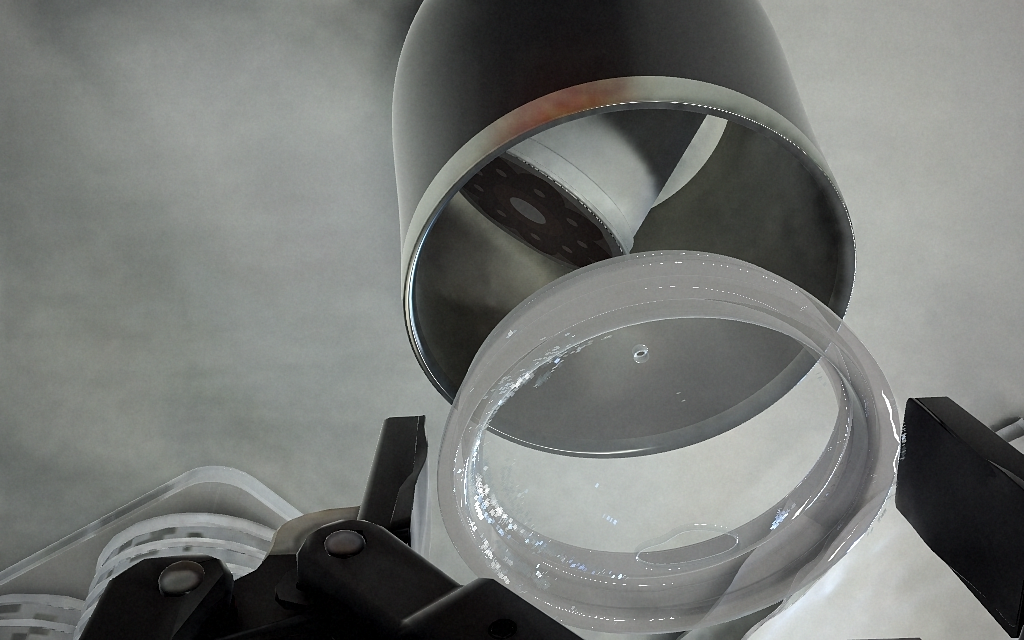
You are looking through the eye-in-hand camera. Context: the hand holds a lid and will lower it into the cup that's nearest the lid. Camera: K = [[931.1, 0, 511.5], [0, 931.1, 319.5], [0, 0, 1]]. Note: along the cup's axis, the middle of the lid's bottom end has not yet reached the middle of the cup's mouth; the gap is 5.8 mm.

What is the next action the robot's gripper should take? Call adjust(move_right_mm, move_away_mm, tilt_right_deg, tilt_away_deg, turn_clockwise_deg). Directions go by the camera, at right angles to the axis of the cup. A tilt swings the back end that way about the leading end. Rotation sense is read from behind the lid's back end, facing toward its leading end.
adjust(0.0, -22.9, -2, 6, 0)

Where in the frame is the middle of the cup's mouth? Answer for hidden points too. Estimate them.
[628, 306]

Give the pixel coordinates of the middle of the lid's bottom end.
[653, 420]

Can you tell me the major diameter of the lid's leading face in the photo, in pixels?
392

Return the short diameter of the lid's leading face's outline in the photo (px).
299

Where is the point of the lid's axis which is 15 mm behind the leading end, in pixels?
[667, 475]

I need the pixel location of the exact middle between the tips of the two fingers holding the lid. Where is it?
[651, 432]

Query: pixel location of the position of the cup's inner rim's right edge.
[848, 258]

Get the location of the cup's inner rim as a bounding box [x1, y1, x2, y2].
[412, 111, 843, 452]

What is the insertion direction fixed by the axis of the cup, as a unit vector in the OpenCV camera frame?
[-0.04, -0.64, 0.77]

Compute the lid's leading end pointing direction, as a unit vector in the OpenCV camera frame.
[-0.04, -0.55, 0.84]

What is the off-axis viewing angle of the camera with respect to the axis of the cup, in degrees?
40

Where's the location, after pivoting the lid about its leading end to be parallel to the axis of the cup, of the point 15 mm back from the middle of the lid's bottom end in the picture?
[666, 482]

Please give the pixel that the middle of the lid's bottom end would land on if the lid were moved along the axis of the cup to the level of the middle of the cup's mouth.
[648, 397]

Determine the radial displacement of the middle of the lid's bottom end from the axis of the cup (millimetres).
22.9
